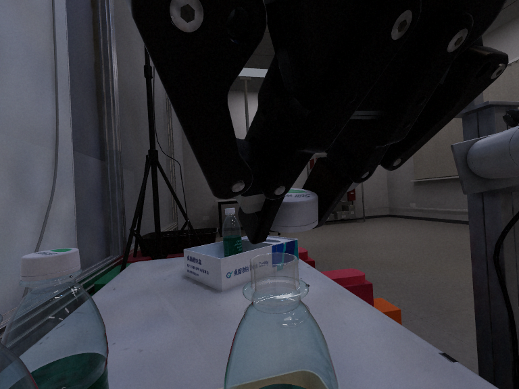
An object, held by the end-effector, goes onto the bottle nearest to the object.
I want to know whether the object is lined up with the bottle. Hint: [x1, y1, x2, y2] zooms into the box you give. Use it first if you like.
[250, 150, 390, 290]
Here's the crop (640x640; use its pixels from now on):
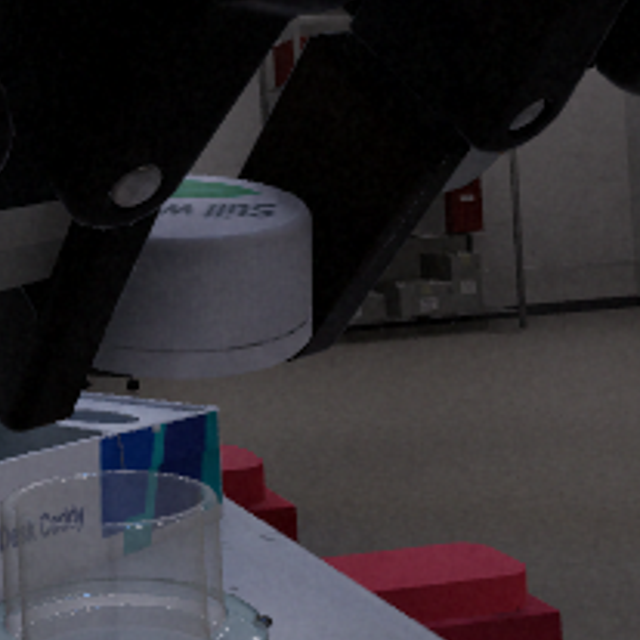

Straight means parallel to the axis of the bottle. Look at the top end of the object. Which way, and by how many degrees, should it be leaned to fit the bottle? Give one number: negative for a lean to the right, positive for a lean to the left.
+3°

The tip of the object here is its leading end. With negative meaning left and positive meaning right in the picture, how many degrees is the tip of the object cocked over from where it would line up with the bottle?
-3°

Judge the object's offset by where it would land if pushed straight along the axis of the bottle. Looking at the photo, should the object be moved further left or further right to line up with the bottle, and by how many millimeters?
Further left, 8.8 mm

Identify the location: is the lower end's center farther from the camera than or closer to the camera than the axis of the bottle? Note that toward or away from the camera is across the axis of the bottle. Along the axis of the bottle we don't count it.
Farther

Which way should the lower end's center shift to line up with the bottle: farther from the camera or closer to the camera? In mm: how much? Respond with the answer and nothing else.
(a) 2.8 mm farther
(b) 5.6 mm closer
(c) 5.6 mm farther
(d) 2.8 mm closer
b

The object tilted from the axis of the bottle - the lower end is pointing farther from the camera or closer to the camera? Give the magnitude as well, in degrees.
15° farther

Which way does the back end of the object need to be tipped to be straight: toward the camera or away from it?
The back end needs to be tipped away from the camera.

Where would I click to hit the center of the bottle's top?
(107, 495)

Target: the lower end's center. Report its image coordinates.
(171, 325)

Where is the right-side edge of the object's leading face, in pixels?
(309, 325)

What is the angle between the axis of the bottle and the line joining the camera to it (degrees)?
75

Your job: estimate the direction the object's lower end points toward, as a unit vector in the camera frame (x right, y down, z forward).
[0.02, 0.97, 0.25]

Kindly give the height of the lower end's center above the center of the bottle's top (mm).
18.8

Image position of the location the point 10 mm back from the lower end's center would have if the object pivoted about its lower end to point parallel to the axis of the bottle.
(167, 242)

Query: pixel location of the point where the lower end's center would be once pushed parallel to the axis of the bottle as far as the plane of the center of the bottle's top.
(181, 481)

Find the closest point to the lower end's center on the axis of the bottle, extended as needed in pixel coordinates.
(98, 334)
